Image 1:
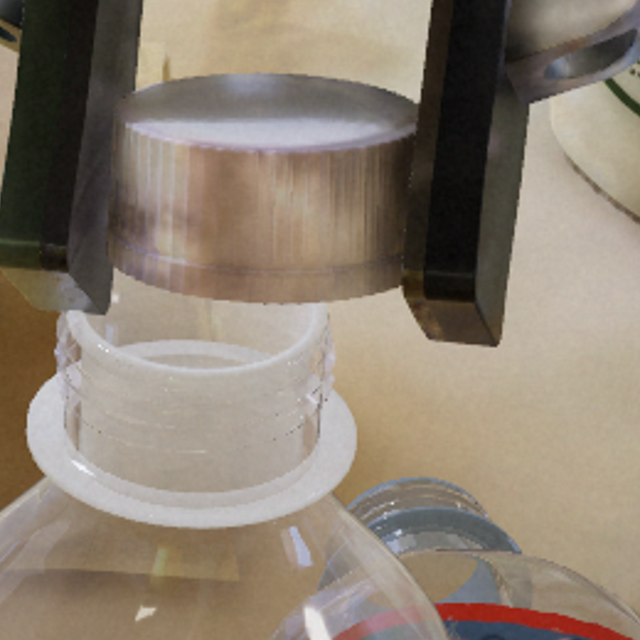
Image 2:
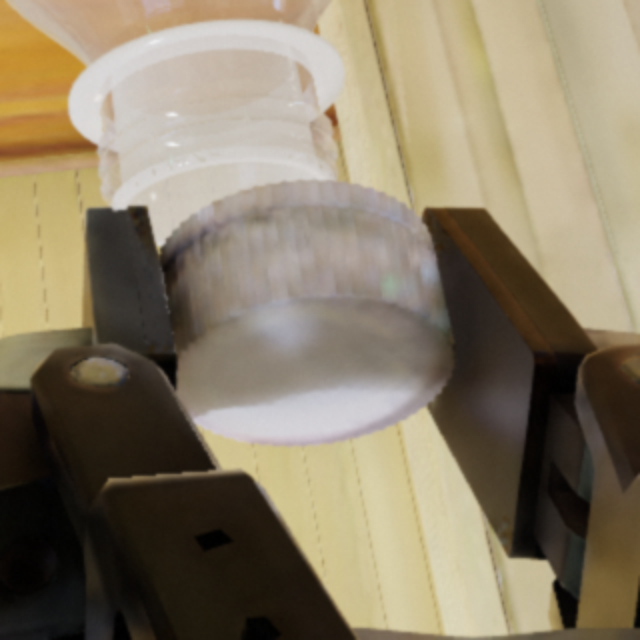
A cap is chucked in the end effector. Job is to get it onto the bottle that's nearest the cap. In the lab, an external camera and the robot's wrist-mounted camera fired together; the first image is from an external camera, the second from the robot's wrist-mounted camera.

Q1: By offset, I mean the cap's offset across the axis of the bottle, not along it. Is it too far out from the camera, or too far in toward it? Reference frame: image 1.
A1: Too far in toward the camera, 2.0 mm.

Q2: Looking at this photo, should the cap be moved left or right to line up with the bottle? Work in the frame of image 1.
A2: It should be moved left.

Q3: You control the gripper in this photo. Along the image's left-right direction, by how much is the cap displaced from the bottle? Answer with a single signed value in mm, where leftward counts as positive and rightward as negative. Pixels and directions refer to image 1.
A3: -6.4 mm

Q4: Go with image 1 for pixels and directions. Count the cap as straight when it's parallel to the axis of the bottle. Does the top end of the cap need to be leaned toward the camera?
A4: Yes
